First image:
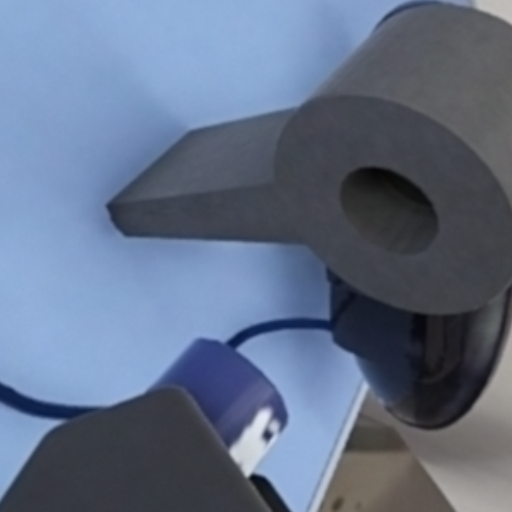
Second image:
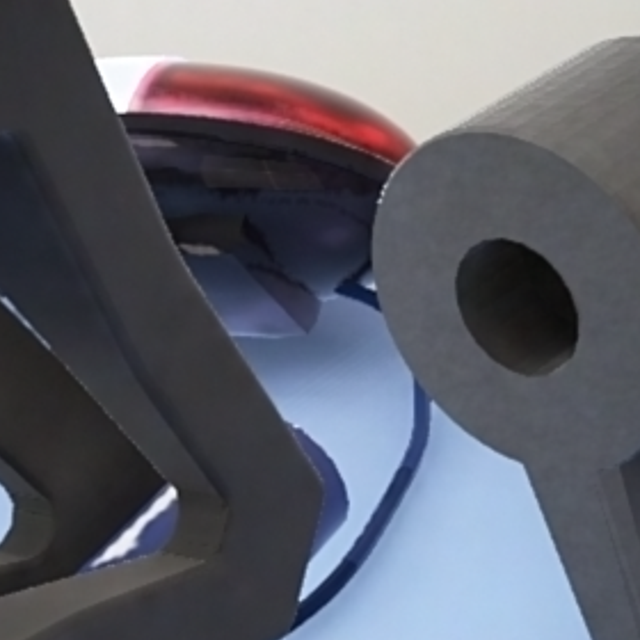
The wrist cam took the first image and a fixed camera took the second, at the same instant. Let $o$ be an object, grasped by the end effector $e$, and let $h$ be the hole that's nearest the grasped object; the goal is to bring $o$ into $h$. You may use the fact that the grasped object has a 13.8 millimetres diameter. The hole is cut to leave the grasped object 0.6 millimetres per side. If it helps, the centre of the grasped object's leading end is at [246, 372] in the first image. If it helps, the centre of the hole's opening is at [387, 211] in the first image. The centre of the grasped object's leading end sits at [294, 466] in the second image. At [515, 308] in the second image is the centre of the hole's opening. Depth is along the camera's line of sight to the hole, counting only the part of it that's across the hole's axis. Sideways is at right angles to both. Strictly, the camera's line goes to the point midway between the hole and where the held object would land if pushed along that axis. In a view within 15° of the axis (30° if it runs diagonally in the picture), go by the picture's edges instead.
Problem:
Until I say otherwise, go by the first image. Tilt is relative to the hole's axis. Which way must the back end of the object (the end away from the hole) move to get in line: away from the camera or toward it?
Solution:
Toward it
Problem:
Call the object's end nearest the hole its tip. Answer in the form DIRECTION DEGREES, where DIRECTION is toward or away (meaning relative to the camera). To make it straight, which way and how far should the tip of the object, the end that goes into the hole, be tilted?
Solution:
away 9
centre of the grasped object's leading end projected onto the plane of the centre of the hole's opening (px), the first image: [375, 201]
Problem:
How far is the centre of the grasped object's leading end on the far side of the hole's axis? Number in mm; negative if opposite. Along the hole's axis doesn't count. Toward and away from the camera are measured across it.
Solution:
-0.2
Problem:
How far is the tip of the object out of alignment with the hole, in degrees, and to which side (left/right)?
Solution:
2 degrees, right
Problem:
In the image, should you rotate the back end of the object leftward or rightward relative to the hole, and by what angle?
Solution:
Rightward, 2°
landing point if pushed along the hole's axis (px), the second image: [505, 320]
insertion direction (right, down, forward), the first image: [0.49, -0.53, 0.69]
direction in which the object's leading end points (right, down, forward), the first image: [0.57, -0.59, 0.57]
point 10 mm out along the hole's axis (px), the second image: [454, 350]
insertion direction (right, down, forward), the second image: [0.69, -0.46, 0.55]
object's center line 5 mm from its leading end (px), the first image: [217, 408]
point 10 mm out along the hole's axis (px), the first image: [354, 258]
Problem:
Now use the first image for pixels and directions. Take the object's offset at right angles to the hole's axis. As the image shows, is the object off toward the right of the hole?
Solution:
No
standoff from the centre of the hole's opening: 32.2 mm
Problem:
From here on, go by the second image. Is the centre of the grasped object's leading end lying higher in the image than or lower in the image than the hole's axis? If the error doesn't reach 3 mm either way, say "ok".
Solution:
ok
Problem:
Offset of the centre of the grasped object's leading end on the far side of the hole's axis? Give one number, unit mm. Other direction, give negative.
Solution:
2.2
